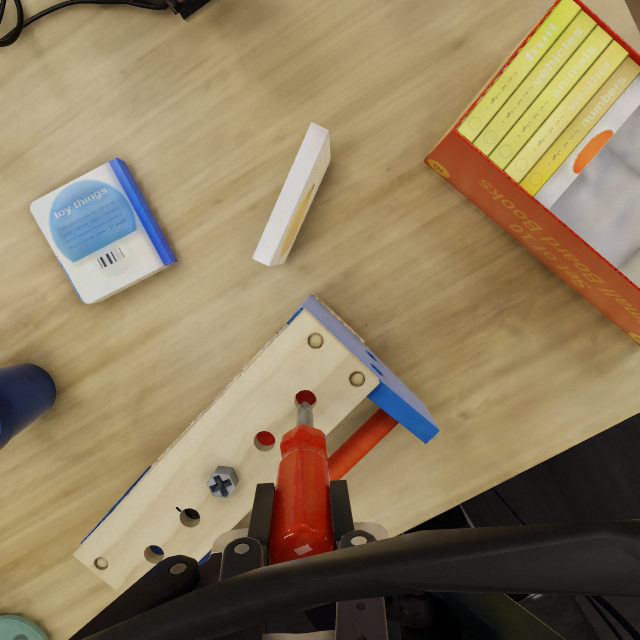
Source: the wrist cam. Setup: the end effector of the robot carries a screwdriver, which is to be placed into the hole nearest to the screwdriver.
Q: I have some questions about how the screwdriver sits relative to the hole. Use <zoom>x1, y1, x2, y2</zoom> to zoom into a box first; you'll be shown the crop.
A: <zoom>260, 350, 360, 450</zoom>
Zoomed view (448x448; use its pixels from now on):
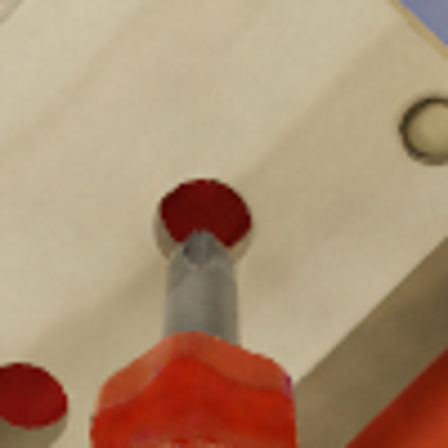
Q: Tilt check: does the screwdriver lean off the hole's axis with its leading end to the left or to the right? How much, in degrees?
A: left, 4.6°
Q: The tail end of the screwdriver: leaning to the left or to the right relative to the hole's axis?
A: right
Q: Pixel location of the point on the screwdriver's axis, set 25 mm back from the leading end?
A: (200, 321)
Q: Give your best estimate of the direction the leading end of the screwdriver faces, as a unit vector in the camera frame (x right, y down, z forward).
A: [-0.03, -0.22, 0.98]
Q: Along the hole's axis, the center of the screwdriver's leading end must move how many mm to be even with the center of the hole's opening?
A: 9.4 mm
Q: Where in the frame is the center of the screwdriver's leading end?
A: (202, 243)
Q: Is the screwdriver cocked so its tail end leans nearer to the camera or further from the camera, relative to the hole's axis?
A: further
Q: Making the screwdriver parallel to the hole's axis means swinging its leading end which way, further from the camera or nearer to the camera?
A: further
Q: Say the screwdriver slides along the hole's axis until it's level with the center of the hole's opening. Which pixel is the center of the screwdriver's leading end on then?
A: (206, 221)
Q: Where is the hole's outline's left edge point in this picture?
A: (154, 217)
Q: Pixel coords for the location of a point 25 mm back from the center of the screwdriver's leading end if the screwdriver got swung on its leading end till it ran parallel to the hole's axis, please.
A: (187, 309)
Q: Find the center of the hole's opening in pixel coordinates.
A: (202, 227)
